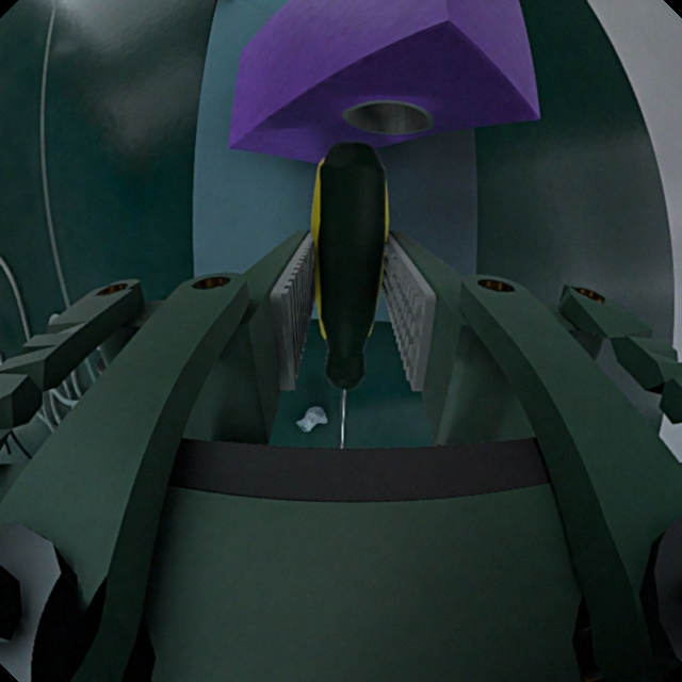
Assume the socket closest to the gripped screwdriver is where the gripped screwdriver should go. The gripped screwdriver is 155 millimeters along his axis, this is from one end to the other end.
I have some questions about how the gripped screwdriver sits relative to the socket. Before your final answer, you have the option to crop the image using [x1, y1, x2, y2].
[150, 30, 550, 430]
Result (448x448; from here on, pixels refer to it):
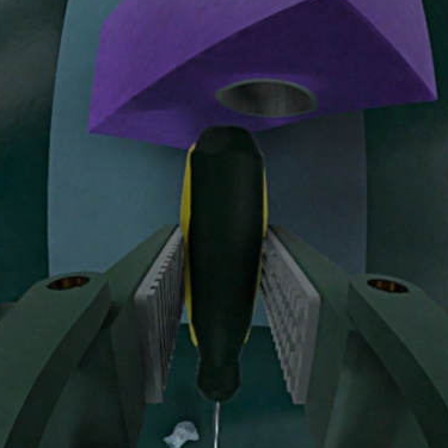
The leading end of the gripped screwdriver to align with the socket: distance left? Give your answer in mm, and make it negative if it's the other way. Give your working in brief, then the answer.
Leading end at [227, 125], socket at [267, 100]
Gap along the axis ≈ 10.7 mm
Pushed straight in, it lands at [228, 95]
Its miss has a component of 39.6 px left
Scale that way ≈ 3.24 px/mm
Offset = 39.6 / 3.24 = 12.2 mm
Answer: -12.2
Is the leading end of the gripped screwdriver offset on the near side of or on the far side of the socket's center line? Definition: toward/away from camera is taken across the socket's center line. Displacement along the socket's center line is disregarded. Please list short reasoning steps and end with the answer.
Leading end at [227, 125], socket at [267, 100]
Gap along the axis ≈ 10.7 mm
Pushed straight in, it lands at [228, 95]
Its miss has a component of 3.2 px to the near side
Scale that way ≈ 1.25 px/mm
Offset = 3.2 / 1.25 = 2.6 mm
Answer: Near side
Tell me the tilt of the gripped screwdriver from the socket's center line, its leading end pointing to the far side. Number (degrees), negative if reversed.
-9
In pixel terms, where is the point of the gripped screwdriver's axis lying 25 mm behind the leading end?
[224, 203]
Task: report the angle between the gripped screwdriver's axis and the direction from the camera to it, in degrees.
79
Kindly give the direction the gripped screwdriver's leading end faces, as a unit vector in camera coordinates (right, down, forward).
[0.03, -0.91, -0.41]
